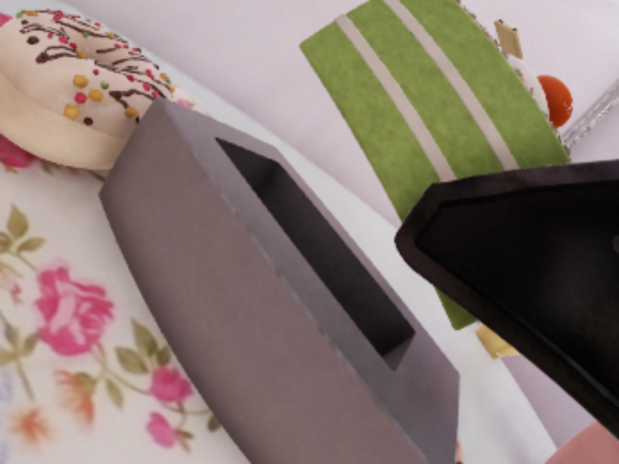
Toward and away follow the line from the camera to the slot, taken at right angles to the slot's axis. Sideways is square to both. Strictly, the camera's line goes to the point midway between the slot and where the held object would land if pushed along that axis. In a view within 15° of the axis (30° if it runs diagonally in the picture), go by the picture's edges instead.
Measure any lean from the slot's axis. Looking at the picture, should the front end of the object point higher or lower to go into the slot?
lower
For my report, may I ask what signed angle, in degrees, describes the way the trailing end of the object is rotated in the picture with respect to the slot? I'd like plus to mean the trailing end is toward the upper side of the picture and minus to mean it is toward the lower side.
-13°
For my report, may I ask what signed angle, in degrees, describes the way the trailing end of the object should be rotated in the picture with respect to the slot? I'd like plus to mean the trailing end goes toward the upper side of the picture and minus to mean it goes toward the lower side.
+13°
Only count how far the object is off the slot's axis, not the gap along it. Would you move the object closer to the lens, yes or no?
No
